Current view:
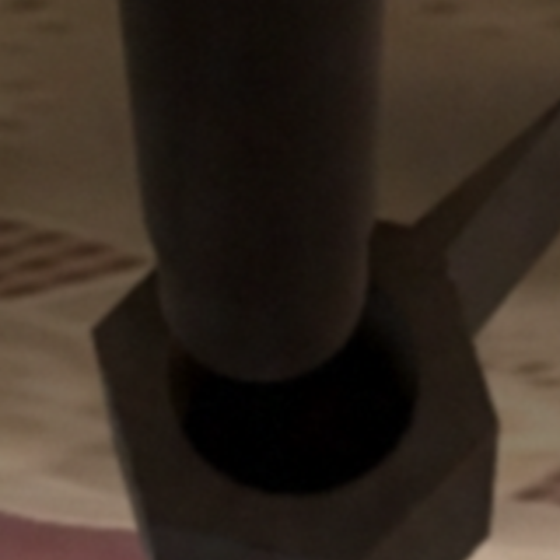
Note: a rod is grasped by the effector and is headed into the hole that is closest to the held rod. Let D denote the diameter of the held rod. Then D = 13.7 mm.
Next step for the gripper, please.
Move the rod 0.16 cm right and 0.26 cm toward the camera. Then slide it straight in.
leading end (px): (262, 285)
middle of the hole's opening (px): (293, 372)
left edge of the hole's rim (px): (167, 381)
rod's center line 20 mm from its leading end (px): (258, 176)
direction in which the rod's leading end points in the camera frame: [0.05, 0.38, 0.92]

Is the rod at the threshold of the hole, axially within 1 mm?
no
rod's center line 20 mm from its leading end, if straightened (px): (253, 171)
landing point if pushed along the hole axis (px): (266, 335)
